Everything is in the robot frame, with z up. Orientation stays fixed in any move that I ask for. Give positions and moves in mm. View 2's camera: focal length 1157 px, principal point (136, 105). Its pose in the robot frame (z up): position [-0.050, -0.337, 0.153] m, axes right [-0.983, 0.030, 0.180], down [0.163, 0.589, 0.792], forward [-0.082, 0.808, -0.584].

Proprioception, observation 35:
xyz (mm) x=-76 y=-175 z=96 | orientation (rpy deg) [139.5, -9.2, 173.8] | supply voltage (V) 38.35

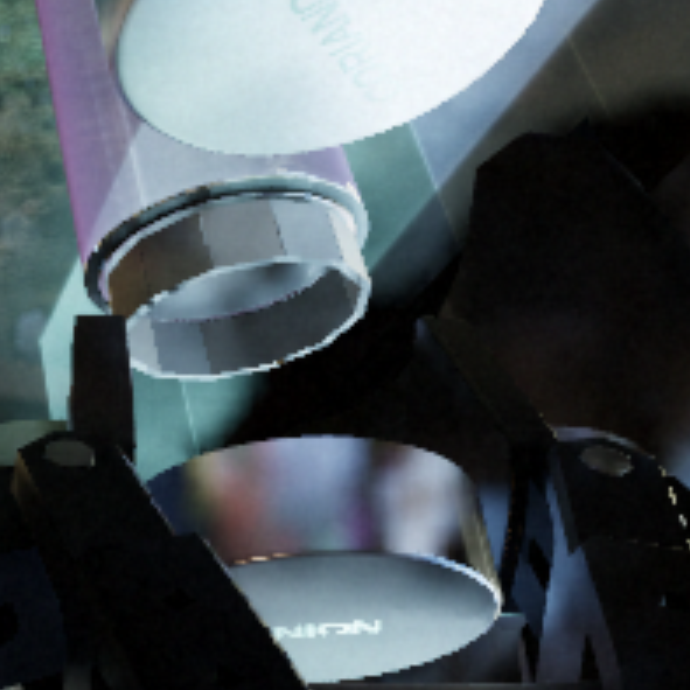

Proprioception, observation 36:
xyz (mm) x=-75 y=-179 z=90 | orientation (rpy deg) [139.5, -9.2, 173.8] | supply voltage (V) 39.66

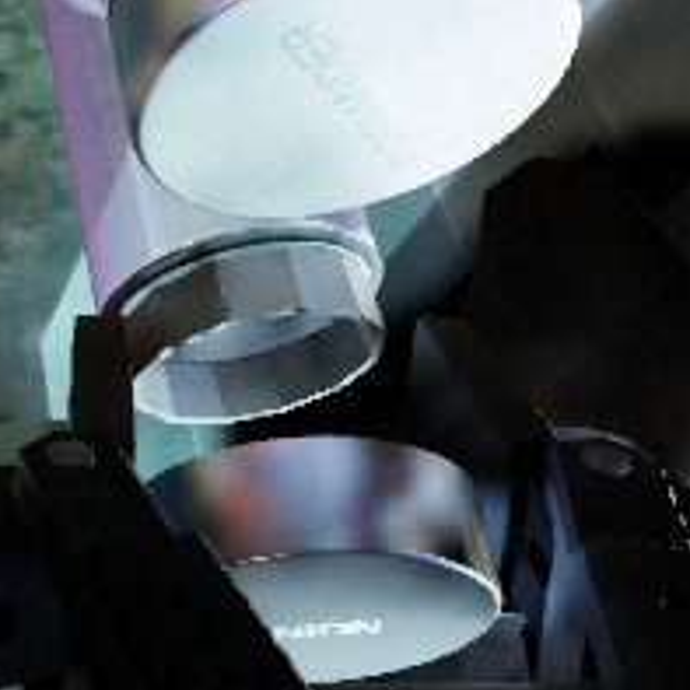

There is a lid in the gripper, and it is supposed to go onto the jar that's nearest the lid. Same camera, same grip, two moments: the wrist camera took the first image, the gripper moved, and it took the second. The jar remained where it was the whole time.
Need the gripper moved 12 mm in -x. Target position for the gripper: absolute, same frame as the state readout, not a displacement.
x=-87 y=-179 z=90
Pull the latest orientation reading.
[139.5, -9.2, 173.8]
